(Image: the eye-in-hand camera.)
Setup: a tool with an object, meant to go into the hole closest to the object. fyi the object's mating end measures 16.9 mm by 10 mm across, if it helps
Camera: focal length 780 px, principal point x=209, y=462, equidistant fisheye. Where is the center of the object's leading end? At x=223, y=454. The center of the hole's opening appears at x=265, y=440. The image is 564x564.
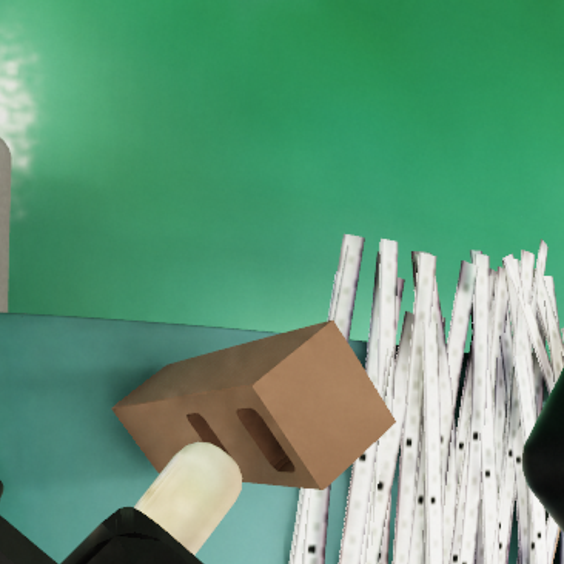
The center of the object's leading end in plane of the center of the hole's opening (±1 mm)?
no
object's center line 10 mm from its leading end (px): x=196, y=488
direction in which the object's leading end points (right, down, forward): [0.60, -0.76, 0.24]
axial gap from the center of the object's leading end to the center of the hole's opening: 11.4 mm
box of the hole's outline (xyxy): [232, 407, 299, 473]
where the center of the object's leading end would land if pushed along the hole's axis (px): x=259, y=424
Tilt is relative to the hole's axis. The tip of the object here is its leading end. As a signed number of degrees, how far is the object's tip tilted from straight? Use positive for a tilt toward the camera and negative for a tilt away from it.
+3°
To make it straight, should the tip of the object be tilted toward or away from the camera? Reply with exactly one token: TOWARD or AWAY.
AWAY
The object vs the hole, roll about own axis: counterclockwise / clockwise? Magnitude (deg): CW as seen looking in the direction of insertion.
13 degrees counterclockwise
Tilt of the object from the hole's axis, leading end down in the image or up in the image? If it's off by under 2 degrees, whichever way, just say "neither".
up
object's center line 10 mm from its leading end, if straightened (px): x=190, y=482
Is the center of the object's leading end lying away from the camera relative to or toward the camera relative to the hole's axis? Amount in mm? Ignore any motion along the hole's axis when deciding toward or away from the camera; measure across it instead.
3.7 mm toward
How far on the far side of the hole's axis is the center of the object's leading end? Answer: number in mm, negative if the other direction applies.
-3.7
